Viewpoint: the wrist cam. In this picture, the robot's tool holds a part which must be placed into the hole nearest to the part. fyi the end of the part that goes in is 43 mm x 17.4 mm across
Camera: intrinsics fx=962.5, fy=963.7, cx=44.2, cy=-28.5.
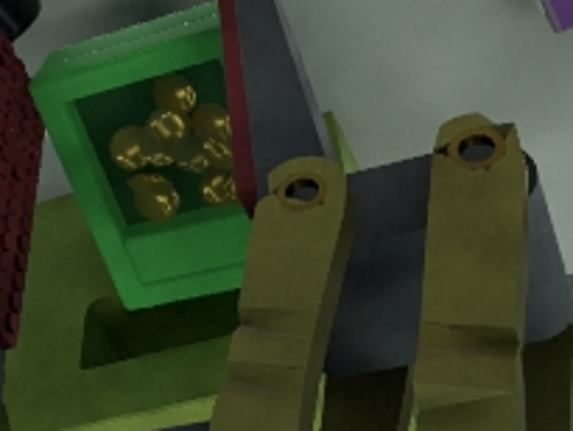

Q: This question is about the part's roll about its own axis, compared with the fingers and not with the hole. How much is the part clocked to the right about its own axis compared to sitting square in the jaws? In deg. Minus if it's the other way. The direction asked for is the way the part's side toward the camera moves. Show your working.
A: Across its leading end, its midline runs from (131, 289) to (331, 246)
Square in the fingers, that would run from (131, 289) to (331, 245)
So it's rolled about 0°
Answer: 0

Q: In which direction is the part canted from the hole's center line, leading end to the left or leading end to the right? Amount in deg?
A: 7° left

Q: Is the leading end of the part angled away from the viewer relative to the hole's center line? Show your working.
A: Leading end at (227, 268)
50 mm back along its center line: (140, 55)
If it were straight, that would be at (121, 85)
The difference has a component of 19.1 px away from the viewer
At about 2.64 px/mm, that's 19.1 / 2.64 = 7.2 mm
Its tail end leans asin(7.2 / 50) = 8° that way, so its leading end points toward the viewer
Answer: no
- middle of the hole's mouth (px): (177, 311)
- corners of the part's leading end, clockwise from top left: (136, 265), (328, 222), (333, 272), (126, 314)
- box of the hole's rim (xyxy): [78, 250, 282, 372]
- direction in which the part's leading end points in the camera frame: [0.38, 0.90, 0.23]
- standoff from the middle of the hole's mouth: 2.5 mm
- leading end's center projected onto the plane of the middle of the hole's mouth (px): (232, 276)
